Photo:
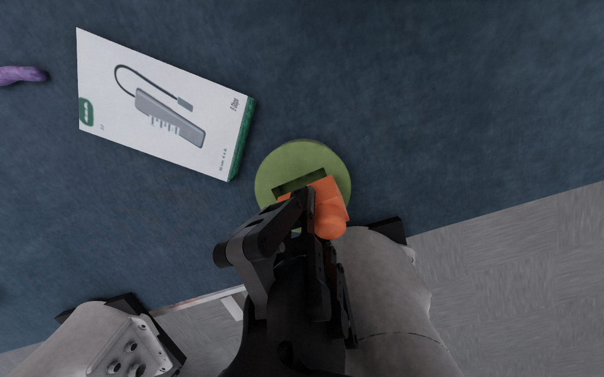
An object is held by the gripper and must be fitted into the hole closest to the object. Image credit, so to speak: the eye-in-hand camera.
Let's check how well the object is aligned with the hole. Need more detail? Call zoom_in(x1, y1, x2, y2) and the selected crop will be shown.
zoom_in(220, 110, 380, 270)
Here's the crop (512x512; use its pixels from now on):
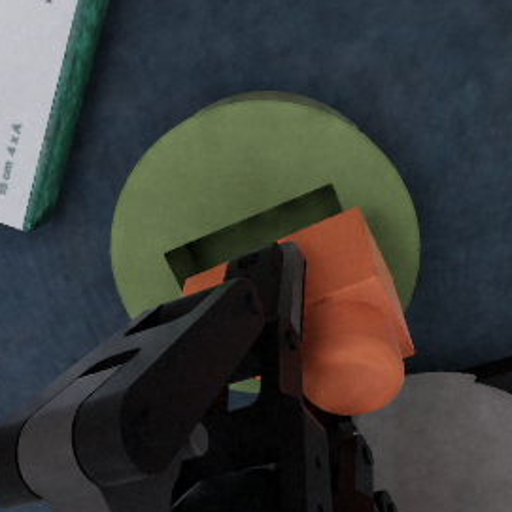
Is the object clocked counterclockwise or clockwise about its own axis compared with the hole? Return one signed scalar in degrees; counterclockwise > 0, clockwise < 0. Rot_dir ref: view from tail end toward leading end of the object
+3
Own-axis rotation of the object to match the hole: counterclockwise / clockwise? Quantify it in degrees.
Clockwise, 3°
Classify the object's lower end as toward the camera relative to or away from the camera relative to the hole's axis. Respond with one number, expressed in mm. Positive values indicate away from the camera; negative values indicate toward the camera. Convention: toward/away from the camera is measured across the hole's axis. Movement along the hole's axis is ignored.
+1.1
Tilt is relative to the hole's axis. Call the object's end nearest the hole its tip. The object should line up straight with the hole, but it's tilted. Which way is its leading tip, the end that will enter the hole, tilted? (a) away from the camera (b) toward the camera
b
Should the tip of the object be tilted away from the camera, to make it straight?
Yes
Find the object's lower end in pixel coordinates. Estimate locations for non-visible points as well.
(287, 278)
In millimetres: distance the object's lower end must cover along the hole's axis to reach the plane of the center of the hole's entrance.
14.2 mm
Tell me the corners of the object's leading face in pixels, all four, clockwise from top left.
(183, 279), (357, 204), (392, 277), (228, 340)
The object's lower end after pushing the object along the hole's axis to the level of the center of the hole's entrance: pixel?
(287, 263)
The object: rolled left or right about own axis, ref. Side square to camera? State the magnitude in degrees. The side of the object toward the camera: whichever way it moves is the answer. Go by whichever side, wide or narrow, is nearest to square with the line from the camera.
Left, 24°
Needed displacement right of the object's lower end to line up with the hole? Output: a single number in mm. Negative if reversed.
-8.6
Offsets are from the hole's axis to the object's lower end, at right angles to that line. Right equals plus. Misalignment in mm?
8.6 mm
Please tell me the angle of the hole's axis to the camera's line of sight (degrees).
20°
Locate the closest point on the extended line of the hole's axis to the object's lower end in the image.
(262, 274)
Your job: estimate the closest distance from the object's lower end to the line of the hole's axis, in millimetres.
8.6 mm
